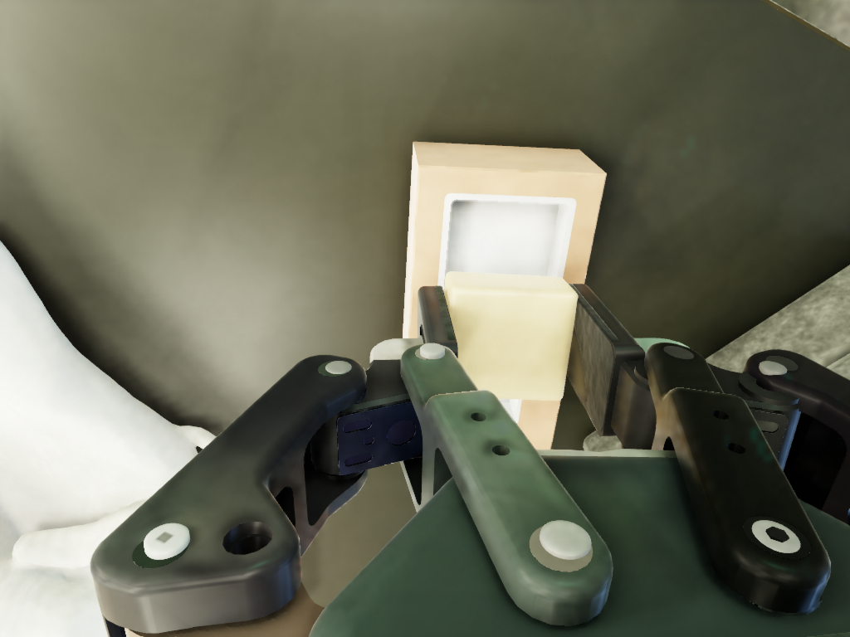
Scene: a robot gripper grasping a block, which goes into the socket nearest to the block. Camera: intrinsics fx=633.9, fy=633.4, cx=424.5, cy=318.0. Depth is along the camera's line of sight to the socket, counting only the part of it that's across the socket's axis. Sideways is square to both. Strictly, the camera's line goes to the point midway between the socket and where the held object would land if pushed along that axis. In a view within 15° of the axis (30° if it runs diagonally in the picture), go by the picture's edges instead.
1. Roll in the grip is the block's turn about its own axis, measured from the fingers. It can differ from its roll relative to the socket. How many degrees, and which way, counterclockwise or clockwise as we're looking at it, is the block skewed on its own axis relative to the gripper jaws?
2 degrees clockwise

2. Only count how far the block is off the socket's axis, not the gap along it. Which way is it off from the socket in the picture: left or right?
Left

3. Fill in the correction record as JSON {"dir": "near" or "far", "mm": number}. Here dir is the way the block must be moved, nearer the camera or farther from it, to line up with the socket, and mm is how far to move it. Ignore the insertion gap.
{"dir": "near", "mm": 11.6}

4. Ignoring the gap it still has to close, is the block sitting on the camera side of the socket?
No

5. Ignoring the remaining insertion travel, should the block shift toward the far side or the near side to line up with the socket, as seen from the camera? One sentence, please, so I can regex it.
It should shift toward the near side.

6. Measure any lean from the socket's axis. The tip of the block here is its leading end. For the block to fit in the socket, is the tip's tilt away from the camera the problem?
Yes

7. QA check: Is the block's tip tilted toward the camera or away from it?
The tip is tilted 9° away from the camera.

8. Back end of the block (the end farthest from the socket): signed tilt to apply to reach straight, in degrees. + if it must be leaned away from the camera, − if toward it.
9°
